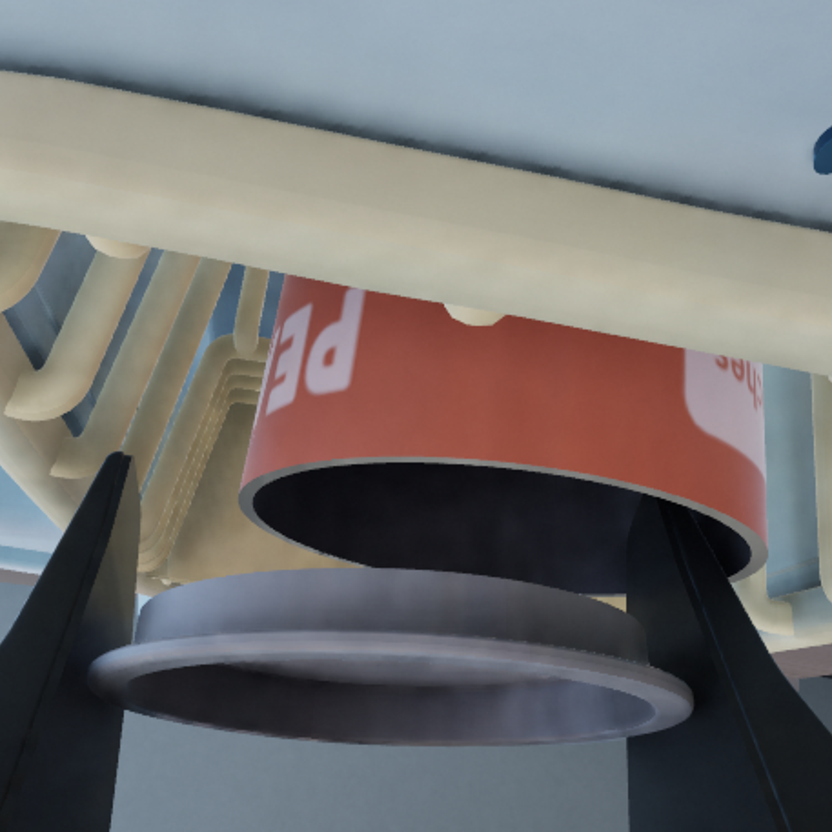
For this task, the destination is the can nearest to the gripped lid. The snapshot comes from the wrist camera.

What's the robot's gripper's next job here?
Tilt the gripped lid's back end 6° left and 5° to the far side, pivoting on its leading end. Move the gripped lid 10.7 mm right. Then guide it straight in.
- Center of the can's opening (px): [492, 538]
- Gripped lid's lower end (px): [390, 636]
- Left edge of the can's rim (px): [254, 507]
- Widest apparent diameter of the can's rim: 500 px
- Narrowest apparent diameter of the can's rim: 118 px
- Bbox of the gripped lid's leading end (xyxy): [138, 566, 645, 681]
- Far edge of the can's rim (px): [478, 582]
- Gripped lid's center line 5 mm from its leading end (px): [388, 680]
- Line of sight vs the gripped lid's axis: 78°
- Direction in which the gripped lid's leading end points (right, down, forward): [0.04, -0.90, 0.44]
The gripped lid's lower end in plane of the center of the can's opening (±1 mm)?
No
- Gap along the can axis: 13.3 mm
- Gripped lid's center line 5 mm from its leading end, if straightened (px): [384, 680]
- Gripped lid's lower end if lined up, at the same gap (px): [480, 649]
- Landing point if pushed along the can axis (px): [404, 526]
